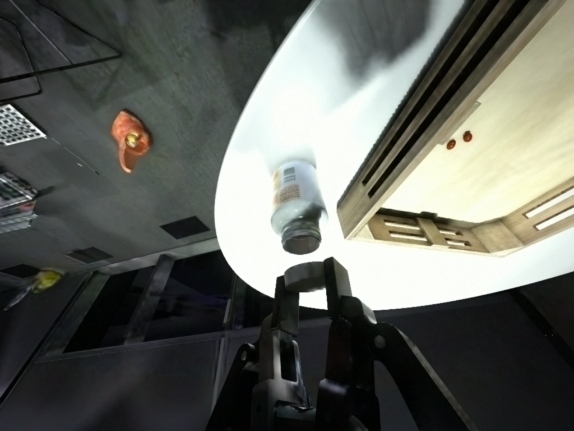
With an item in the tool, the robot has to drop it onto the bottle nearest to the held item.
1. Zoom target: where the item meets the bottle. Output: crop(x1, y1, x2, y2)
crop(250, 210, 360, 320)
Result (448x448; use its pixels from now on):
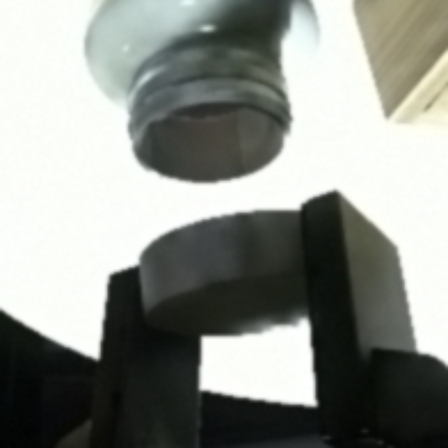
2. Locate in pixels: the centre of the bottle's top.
[212, 147]
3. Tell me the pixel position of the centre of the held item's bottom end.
[245, 249]
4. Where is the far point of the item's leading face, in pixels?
[247, 280]
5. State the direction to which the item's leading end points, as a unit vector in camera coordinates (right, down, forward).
[-0.09, -0.81, 0.57]
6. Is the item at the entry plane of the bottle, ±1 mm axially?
no
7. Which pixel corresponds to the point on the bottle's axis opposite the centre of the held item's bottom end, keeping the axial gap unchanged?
[224, 266]
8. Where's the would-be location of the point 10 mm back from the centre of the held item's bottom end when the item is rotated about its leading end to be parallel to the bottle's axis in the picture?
[252, 303]
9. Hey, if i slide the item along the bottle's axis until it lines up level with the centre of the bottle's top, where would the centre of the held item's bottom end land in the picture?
[230, 128]
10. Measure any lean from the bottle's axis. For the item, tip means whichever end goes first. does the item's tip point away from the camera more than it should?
no
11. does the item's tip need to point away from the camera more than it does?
yes
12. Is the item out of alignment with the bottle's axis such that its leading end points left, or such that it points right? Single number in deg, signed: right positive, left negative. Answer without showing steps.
-2
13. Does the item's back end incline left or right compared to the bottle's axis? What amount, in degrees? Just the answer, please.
right, 2°
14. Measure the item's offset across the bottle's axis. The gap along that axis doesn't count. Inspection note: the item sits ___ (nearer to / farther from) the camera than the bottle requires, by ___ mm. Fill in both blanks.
Nearer to, 6.7 mm
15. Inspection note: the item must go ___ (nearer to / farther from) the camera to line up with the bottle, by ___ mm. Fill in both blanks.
Farther from, 6.7 mm
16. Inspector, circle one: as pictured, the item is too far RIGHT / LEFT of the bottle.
Right
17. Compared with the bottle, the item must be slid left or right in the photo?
Left
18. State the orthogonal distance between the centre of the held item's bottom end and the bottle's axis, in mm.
7.9 mm
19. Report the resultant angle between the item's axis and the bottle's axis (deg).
6°
